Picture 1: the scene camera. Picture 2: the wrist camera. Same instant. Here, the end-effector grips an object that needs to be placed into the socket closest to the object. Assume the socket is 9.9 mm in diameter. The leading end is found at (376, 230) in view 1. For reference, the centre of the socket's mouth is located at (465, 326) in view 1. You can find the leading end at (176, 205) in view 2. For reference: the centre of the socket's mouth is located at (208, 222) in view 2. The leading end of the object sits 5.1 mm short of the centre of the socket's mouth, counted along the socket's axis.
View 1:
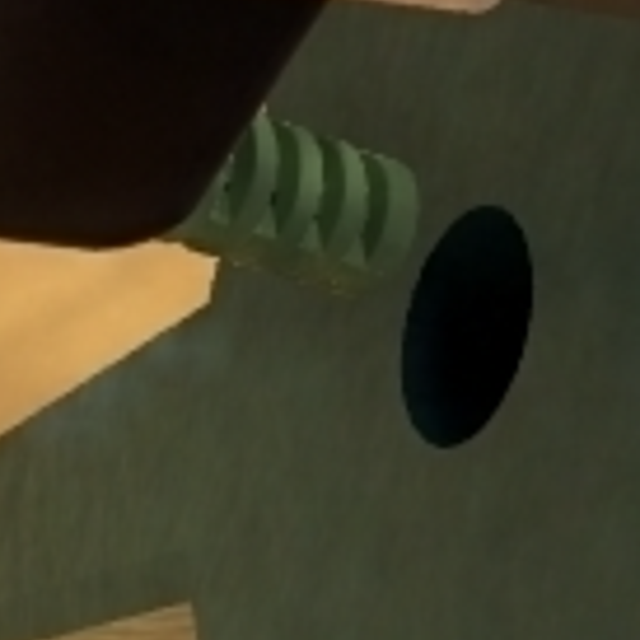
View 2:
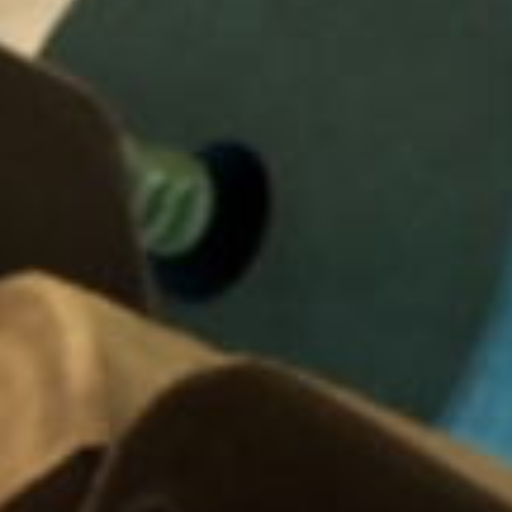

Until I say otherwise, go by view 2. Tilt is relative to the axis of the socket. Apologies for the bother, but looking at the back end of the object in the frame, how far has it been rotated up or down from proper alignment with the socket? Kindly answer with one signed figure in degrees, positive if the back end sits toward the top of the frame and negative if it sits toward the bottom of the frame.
-5°
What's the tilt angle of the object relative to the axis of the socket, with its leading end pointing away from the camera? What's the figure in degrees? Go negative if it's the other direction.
5
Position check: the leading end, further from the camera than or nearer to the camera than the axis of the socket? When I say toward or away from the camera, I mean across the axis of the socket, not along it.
Nearer
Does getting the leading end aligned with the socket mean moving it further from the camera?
Yes
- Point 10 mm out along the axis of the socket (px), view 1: (250, 279)
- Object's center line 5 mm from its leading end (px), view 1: (275, 197)
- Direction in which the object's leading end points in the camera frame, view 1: [0.85, 0.19, 0.50]
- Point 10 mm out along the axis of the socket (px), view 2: (80, 171)
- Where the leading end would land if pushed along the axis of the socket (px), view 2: (240, 230)
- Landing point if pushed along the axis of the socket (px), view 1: (484, 255)
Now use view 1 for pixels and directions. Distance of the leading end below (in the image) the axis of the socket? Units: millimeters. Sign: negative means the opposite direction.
-2.9
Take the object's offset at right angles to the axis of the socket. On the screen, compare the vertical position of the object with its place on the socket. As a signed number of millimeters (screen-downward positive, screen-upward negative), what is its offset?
-2.9 mm
